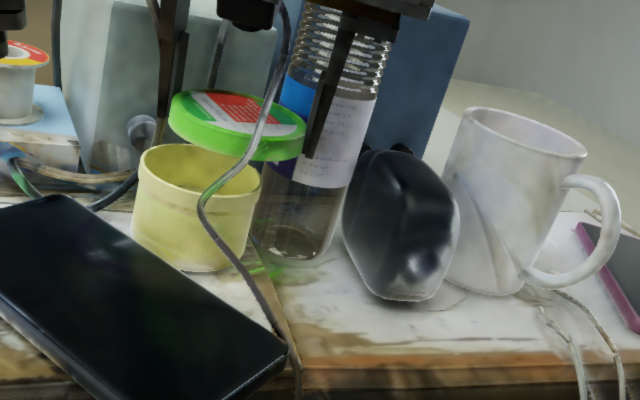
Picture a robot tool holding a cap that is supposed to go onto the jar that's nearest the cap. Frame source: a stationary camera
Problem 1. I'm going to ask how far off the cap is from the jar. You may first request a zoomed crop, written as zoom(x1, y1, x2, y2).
zoom(80, 0, 380, 300)
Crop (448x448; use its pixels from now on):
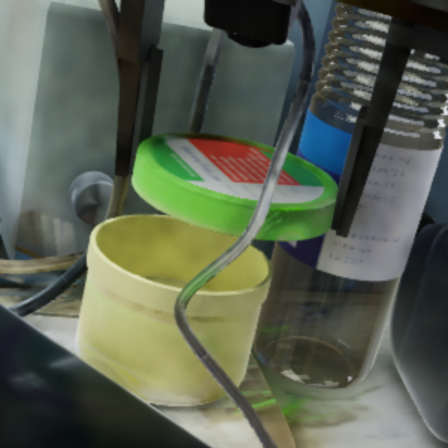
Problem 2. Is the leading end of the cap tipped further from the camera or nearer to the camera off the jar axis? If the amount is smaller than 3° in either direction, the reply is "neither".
neither
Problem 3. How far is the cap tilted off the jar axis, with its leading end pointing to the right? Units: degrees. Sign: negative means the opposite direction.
1
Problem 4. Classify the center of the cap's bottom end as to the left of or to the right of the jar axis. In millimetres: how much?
right, 13.3 mm
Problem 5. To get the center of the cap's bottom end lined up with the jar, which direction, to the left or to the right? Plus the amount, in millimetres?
left, 13.3 mm
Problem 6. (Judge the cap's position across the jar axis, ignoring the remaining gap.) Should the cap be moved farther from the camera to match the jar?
No
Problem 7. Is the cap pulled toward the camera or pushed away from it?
pushed
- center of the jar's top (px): (183, 251)
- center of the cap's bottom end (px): (234, 198)
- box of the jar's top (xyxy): [92, 213, 272, 294]
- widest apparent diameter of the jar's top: 185 px
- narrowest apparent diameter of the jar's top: 71 px
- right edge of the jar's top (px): (273, 271)
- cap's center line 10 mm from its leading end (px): (240, 172)
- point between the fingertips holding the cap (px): (236, 195)
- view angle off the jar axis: 67°
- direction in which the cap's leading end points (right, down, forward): [-0.25, 0.88, 0.40]
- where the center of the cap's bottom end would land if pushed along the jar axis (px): (221, 257)
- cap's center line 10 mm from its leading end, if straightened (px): (240, 172)
